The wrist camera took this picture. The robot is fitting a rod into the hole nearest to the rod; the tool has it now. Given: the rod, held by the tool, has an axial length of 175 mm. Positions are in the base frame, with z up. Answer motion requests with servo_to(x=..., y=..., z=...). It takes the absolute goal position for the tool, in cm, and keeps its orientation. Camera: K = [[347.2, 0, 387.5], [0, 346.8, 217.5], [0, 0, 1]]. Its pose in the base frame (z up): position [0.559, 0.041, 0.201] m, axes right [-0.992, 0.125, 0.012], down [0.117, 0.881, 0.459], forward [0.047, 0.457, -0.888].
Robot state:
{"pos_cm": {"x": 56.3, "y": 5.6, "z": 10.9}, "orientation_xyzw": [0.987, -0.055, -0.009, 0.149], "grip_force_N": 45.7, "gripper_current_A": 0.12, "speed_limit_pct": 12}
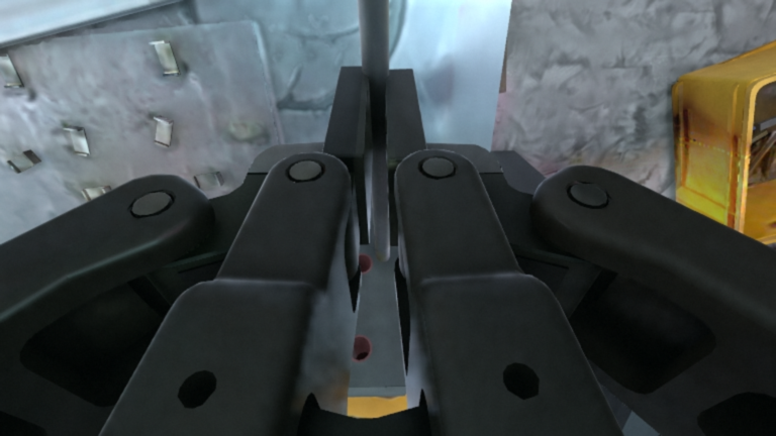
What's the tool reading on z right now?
10.9 cm
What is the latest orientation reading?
[0.987, -0.055, -0.009, 0.149]
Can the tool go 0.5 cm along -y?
servo_to(x=56.3, y=5.1, z=10.9)
